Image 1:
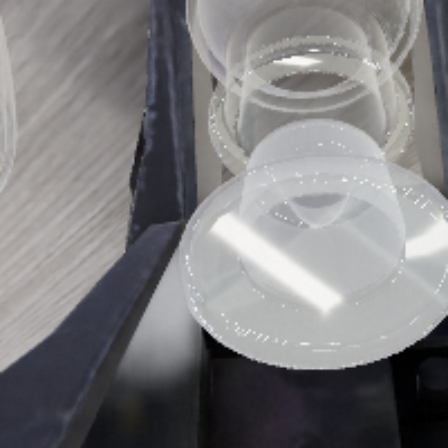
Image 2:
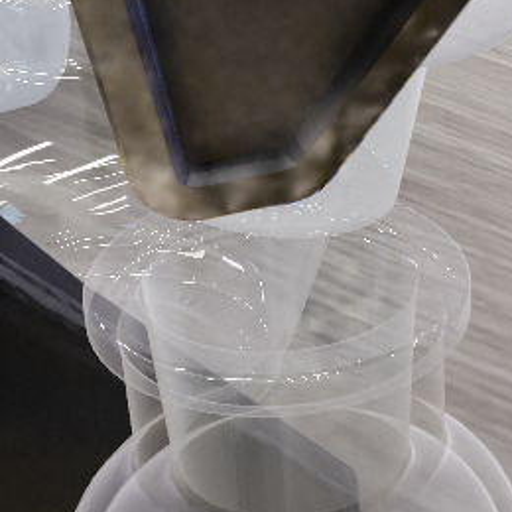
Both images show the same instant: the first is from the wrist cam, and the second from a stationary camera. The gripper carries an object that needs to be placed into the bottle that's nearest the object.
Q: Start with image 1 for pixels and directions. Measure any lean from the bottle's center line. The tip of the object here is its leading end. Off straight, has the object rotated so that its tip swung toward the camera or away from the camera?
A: Away from the camera
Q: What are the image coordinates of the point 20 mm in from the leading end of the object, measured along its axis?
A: (323, 270)
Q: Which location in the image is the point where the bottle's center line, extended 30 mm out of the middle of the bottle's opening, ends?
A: (323, 285)
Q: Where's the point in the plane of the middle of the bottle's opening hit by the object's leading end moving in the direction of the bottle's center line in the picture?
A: (313, 131)
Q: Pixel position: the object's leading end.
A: (316, 176)
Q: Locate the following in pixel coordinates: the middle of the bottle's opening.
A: (312, 130)
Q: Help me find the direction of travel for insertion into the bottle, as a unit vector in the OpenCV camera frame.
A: [-0.09, -0.70, 0.70]
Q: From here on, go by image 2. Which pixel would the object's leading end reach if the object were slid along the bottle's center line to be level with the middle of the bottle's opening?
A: (278, 273)
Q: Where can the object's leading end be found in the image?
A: (270, 174)
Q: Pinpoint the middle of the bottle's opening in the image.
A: (279, 272)
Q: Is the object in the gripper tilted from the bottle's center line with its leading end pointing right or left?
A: Left
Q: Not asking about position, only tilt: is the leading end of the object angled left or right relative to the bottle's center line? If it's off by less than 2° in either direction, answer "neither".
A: Left
